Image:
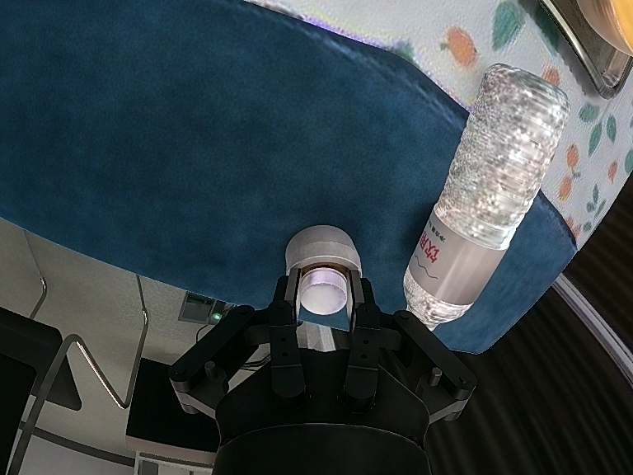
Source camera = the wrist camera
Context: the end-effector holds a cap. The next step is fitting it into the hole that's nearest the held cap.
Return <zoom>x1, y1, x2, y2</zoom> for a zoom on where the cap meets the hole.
<zoom>270, 220, 370, 320</zoom>
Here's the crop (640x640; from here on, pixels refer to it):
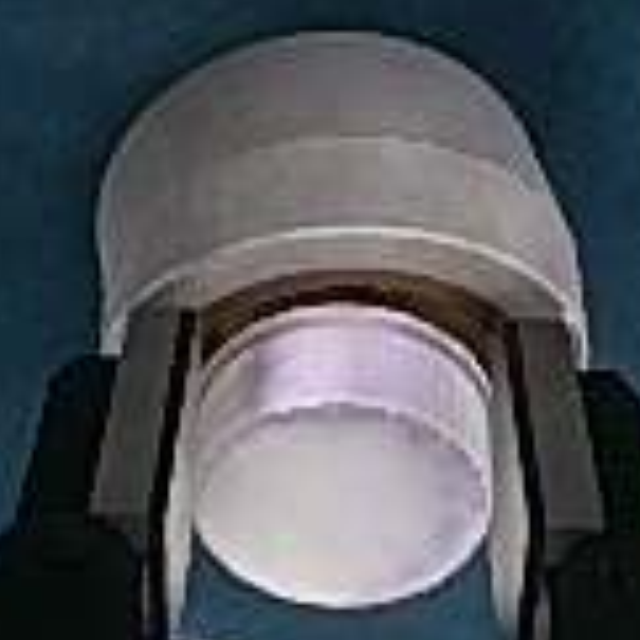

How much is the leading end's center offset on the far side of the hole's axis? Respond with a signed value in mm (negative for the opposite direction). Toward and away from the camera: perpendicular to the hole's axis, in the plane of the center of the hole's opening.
-1.7

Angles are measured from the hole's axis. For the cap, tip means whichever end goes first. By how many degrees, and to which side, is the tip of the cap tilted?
3° to the right

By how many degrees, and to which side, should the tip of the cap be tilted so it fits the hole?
3° to the left

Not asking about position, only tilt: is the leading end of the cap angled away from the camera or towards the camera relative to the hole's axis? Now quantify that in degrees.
15° away

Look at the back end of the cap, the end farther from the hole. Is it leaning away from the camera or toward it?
Toward it

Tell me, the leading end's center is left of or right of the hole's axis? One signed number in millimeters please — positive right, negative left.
-0.3
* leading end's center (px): (343, 417)
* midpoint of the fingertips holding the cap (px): (344, 426)
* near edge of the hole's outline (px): (341, 287)
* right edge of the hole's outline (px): (501, 371)
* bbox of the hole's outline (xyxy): [188, 287, 500, 457]
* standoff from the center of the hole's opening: 6.0 mm
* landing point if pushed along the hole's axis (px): (341, 369)
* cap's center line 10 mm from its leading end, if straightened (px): (347, 501)
